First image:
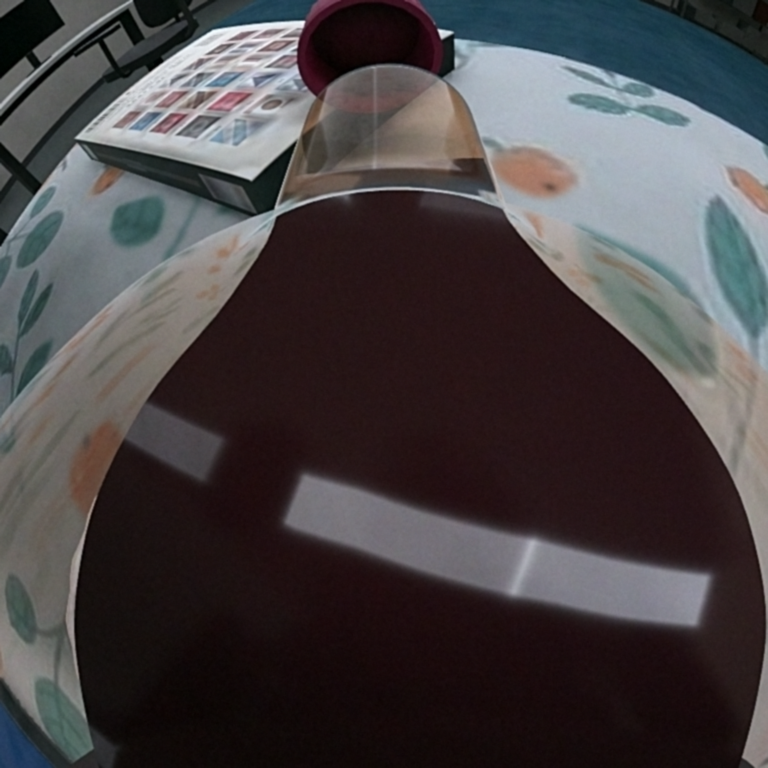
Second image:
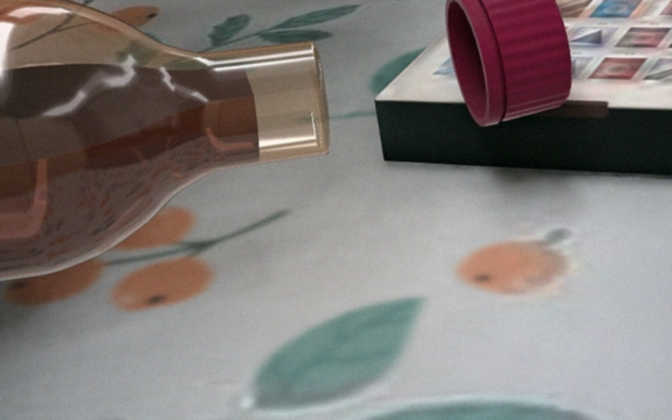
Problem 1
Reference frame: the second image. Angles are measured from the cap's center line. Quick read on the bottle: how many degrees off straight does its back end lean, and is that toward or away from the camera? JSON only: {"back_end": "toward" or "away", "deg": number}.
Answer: {"back_end": "away", "deg": 2}

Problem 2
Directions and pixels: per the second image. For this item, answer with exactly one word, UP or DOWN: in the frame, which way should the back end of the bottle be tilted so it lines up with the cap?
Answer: DOWN
